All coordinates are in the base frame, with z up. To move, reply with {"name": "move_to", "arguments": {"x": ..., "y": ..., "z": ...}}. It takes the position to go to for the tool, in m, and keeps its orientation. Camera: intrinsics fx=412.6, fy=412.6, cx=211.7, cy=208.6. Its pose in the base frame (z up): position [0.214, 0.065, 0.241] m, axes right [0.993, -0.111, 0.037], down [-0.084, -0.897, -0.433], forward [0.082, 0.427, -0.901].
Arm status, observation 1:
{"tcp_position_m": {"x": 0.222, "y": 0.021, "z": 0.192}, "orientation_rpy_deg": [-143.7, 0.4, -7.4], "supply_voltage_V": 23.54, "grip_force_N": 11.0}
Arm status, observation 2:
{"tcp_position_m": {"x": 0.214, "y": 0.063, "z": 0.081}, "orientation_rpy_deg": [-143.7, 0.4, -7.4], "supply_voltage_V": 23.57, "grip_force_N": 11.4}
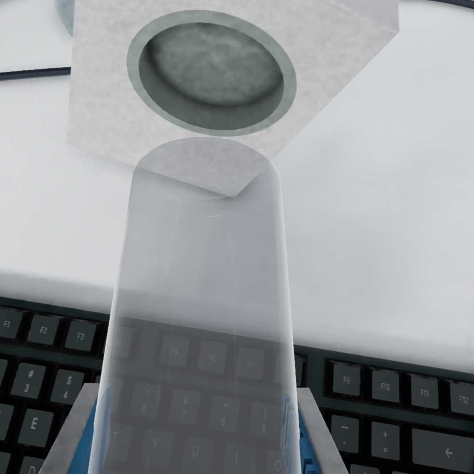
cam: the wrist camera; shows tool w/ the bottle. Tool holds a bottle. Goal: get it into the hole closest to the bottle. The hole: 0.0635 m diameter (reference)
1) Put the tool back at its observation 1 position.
{"name": "move_to", "arguments": {"x": 0.222, "y": 0.021, "z": 0.192}}

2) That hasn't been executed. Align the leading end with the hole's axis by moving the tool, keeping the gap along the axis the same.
{"name": "move_to", "arguments": {"x": 0.209, "y": 0.065, "z": 0.095}}

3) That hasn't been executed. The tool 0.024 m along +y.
{"name": "move_to", "arguments": {"x": 0.214, "y": 0.087, "z": 0.081}}
